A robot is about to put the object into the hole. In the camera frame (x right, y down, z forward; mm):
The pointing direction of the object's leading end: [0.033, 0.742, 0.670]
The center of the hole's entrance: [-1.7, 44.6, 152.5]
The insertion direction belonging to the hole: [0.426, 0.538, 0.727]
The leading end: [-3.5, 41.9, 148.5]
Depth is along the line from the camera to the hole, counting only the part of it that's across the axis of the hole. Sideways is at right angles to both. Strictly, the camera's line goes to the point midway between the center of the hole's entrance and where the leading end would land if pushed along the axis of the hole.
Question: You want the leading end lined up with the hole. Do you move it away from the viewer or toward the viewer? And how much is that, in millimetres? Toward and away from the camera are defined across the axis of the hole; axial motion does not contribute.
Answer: 0 mm
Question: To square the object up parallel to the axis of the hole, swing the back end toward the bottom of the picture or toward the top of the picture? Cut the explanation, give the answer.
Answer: down
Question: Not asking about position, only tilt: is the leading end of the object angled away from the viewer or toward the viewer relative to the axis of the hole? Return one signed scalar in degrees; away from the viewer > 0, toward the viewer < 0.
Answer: 11
